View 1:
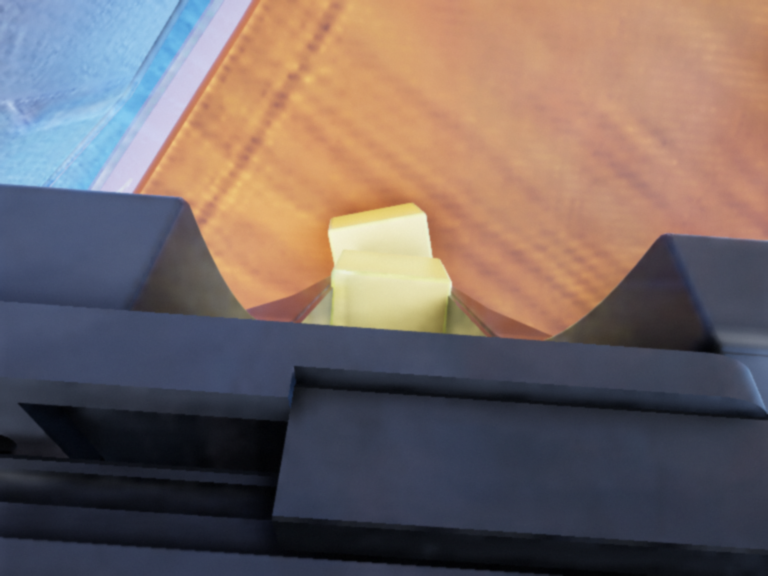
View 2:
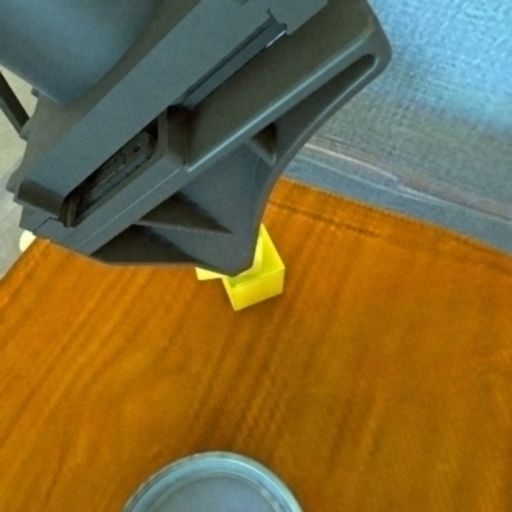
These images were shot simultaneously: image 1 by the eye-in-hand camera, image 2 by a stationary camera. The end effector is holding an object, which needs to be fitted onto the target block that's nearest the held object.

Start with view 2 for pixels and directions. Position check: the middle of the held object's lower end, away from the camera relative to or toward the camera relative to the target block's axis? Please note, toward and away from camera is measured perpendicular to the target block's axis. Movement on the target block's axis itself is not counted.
Toward
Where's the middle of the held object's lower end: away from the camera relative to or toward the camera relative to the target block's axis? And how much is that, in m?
Toward, 0.0012 m
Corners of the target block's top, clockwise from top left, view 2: (210, 240), (262, 222), (286, 268), (231, 289)
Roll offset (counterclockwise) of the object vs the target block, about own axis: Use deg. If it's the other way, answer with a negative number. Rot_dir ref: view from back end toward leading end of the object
-15
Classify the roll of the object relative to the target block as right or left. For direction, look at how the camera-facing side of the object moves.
Left
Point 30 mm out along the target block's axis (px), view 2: (245, 220)
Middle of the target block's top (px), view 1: (385, 268)
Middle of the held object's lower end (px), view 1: (387, 304)
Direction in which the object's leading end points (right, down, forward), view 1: [0.00, -0.23, 0.97]
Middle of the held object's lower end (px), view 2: (228, 251)
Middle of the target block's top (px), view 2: (247, 254)
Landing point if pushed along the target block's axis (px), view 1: (385, 298)
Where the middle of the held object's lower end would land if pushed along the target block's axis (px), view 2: (229, 258)
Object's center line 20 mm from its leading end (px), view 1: (387, 324)
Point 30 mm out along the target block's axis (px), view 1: (393, 293)
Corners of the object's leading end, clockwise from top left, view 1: (341, 248), (441, 256), (430, 357), (335, 350)
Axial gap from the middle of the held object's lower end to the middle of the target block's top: 0.0064 m
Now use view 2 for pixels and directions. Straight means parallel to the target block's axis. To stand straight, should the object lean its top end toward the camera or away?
toward
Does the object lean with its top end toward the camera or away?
away
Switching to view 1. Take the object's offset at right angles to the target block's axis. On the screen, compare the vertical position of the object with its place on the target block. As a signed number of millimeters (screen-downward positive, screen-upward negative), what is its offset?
+9.5 mm
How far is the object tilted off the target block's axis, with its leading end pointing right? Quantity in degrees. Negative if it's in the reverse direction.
4
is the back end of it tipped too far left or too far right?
left
